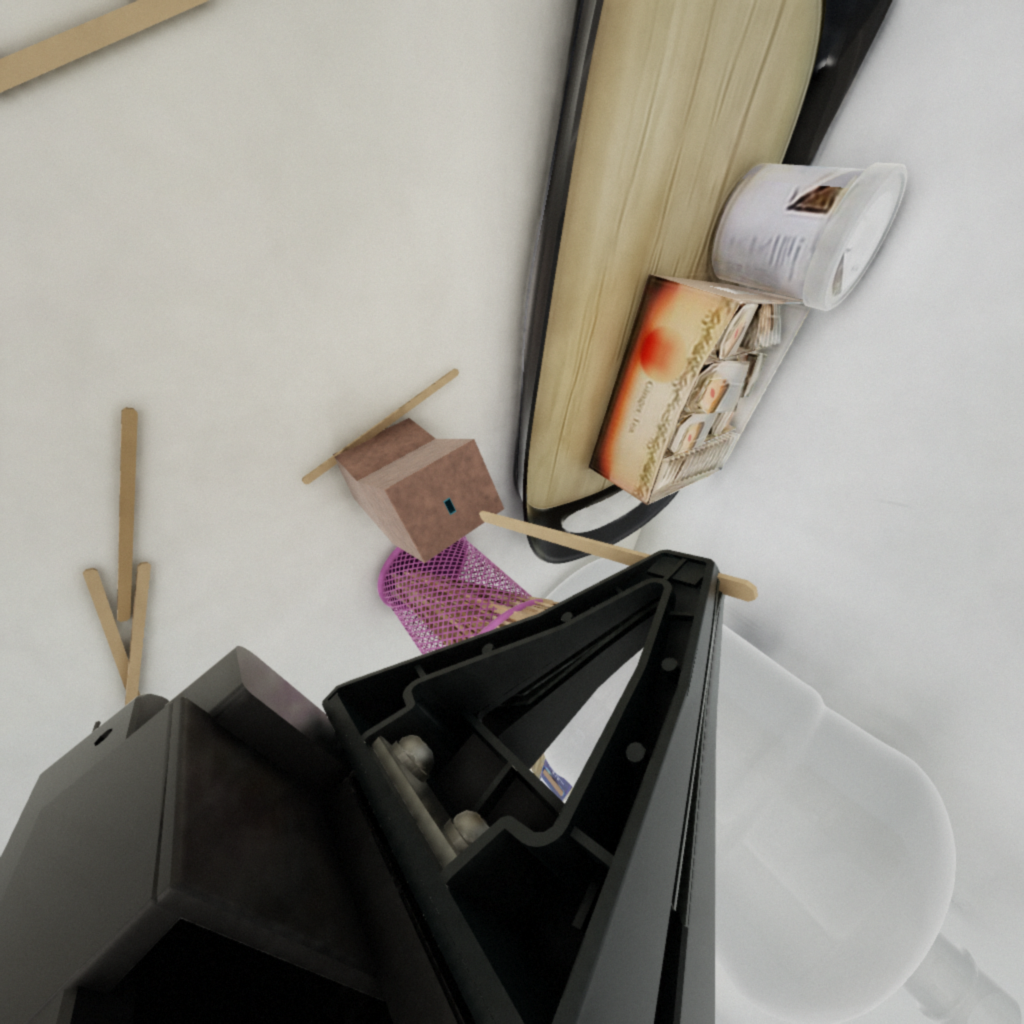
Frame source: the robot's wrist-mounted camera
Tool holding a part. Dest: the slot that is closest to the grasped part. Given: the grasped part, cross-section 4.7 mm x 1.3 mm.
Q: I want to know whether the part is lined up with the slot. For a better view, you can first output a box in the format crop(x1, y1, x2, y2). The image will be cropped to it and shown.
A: crop(430, 460, 540, 570)
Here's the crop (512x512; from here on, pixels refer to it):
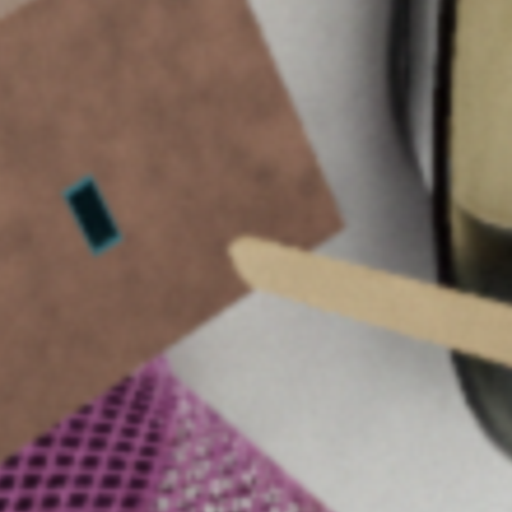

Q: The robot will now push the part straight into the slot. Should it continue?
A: Yes. It's lined up and straight, so guide it straight in.

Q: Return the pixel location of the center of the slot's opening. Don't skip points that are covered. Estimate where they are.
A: (92, 215)

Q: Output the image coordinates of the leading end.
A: (239, 259)

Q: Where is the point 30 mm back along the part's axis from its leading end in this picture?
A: (442, 316)

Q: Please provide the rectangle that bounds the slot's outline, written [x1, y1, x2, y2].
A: [67, 181, 117, 250]

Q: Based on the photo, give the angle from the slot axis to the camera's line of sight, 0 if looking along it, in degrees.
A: 27.2°

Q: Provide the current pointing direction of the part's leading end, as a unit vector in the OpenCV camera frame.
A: [-0.57, -0.14, 0.81]

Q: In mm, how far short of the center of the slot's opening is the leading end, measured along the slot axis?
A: 30 mm

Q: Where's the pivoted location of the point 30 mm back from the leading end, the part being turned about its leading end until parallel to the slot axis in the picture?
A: (438, 318)

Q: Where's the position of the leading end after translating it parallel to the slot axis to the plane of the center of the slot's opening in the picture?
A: (89, 214)
